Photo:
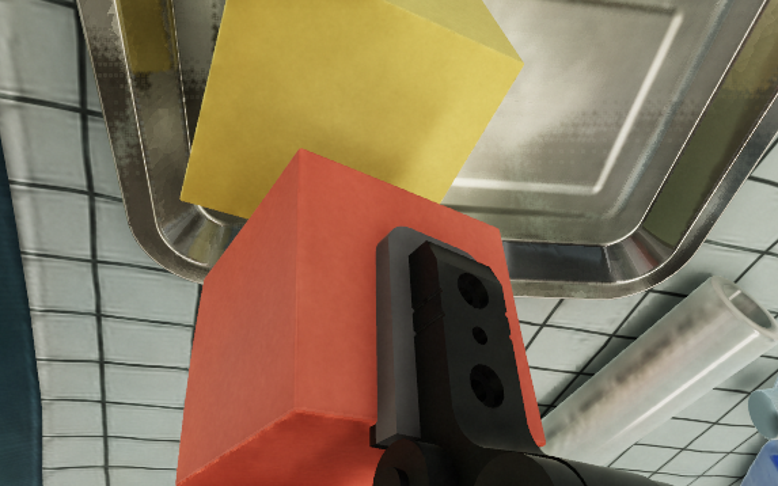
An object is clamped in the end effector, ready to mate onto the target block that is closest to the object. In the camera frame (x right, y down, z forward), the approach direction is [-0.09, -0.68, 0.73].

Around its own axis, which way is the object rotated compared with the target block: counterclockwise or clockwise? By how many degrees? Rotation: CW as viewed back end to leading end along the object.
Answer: 9° clockwise
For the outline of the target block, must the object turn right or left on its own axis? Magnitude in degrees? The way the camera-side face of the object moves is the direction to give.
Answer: 9° left
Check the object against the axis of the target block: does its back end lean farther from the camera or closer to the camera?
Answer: Farther
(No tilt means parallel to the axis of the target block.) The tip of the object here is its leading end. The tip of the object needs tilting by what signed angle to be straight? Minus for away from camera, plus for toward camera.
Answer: -14°
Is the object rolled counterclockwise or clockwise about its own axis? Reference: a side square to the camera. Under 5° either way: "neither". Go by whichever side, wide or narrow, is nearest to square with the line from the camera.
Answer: Clockwise
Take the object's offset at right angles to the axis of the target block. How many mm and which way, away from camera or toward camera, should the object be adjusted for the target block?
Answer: 12 mm toward the camera.
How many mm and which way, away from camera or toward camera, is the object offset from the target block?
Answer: 12 mm away from the camera.
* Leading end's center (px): [346, 253]
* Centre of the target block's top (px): [341, 136]
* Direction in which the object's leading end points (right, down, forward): [-0.07, -0.84, 0.54]
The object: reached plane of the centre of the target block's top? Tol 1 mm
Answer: No
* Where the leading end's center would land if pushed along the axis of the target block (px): [342, 176]
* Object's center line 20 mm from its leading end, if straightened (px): [350, 318]
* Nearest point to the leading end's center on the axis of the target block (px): [345, 211]
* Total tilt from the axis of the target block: 14°
